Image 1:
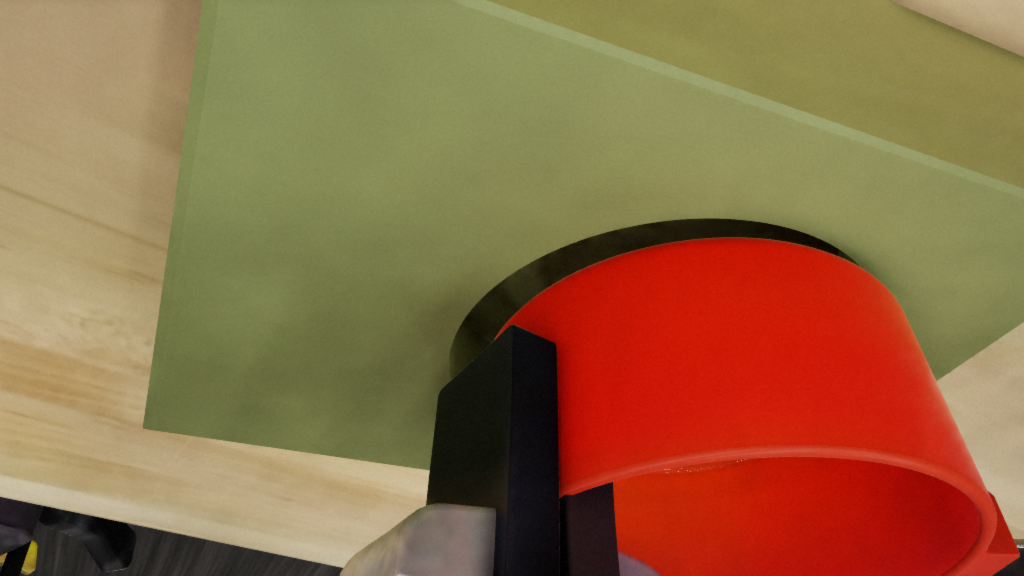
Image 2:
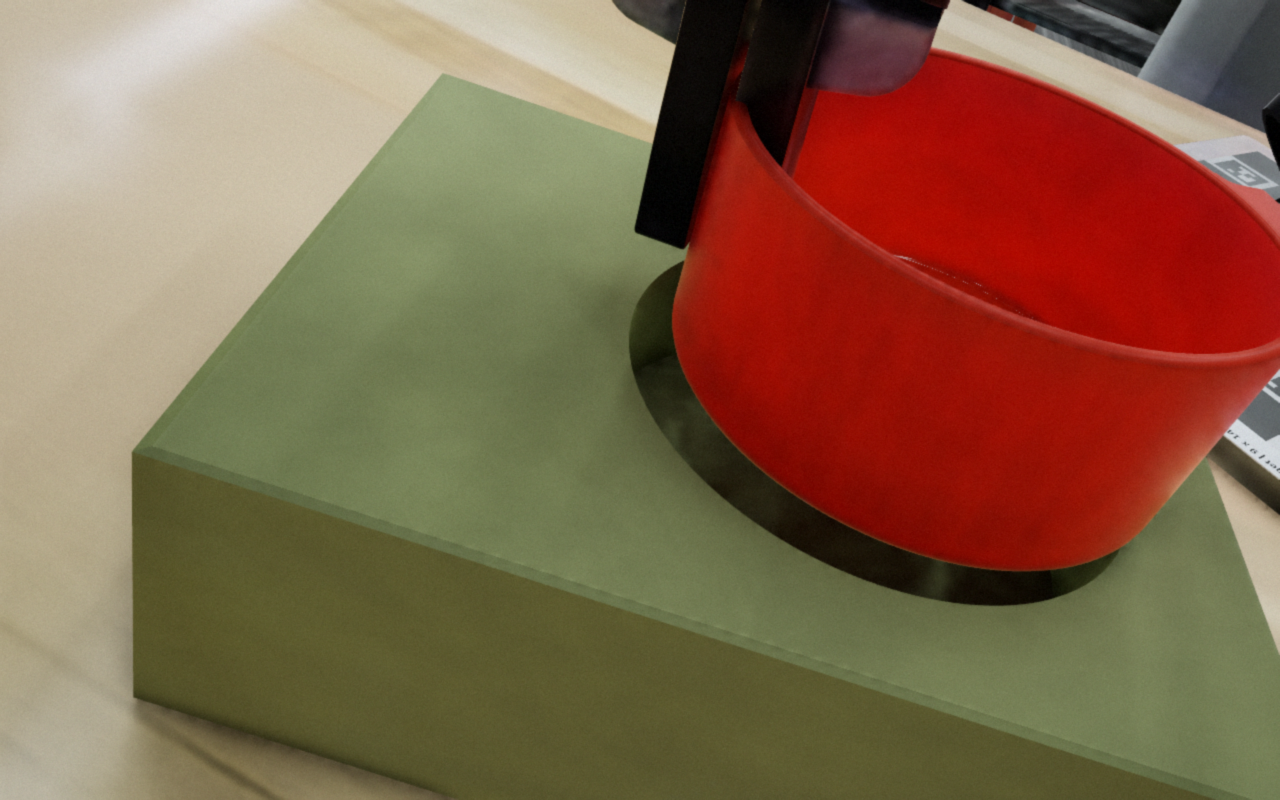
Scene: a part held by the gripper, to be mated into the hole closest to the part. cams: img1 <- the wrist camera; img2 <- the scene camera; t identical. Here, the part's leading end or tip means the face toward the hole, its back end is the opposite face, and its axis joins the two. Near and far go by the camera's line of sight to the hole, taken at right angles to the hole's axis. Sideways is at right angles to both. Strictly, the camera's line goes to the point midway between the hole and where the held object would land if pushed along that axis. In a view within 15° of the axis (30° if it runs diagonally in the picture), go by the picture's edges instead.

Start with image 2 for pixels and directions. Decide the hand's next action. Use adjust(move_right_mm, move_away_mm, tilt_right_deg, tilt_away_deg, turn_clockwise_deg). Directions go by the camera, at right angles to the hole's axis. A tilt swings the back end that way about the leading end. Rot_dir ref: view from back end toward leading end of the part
adjust(-2.7, -3.1, 1, 1, 0)
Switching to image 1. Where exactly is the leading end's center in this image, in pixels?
(685, 368)
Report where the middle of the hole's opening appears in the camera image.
(660, 364)
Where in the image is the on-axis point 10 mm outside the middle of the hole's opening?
(669, 415)
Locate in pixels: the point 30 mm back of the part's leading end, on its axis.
(716, 537)
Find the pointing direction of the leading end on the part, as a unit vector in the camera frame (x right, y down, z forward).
[-0.02, -0.77, 0.63]
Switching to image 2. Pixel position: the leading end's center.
(908, 388)
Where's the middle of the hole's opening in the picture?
(881, 397)
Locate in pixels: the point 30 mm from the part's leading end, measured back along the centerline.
(1002, 206)
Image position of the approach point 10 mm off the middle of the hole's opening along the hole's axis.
(910, 341)
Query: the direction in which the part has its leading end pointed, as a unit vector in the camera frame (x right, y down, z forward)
[-0.25, 0.75, 0.61]
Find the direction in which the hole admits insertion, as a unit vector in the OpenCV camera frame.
[-0.27, 0.74, 0.61]
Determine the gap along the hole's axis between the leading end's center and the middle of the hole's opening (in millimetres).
1.4 mm
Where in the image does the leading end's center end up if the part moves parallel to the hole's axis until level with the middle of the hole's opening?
(904, 395)
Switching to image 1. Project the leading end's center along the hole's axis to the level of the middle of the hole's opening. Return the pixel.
(684, 362)
